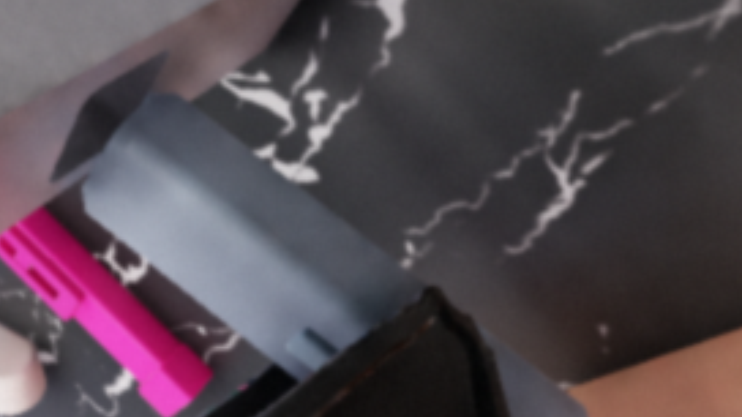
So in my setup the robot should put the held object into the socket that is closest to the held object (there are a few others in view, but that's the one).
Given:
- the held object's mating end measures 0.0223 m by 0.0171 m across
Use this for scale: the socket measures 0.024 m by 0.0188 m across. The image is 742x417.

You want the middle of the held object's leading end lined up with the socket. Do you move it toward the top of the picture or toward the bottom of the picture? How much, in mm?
Up, 1.6 mm
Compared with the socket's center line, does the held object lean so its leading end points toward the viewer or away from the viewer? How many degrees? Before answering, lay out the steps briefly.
If it were straight, the held object would be seen about 77° from end-on
It's seen about 82° from end-on
Its tail end leans 82 - 77 = 5° away from the viewer, so its leading end points toward the viewer
Answer: Toward, 5 degrees
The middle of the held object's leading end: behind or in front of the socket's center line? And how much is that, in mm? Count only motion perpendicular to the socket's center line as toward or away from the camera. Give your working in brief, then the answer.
Leading end at (118, 141), socket at (108, 118)
Gap along the axis ≈ 1.1 mm
Pushed straight in, it lands at (113, 136)
Its miss has a component of 16.6 px away from the viewer
Scale that way ≈ 1.61 px/mm
Offset = 16.6 / 1.61 = 10.3 mm
Answer: Behind, 10.3 mm
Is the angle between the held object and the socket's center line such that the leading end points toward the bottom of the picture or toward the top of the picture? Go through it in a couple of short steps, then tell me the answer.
Leading end at (118, 141)
50 mm back along its center line: (350, 322)
If it were straight, that would be at (335, 353)
The difference has a component of 32.8 px toward the top of the picture
At about 6.04 px/mm, that's 32.8 / 6.04 = 5.4 mm
Its tail end leans asin(5.4 / 50) = 6° that way, so its leading end points toward the bottom of the picture
Answer: Down
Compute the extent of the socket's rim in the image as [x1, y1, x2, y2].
[44, 43, 175, 190]
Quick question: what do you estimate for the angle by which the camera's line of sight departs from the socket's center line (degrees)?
75 degrees
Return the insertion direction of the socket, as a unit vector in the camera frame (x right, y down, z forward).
[-0.72, -0.69, 0.07]
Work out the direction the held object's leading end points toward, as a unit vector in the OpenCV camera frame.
[-0.79, -0.62, -0.04]
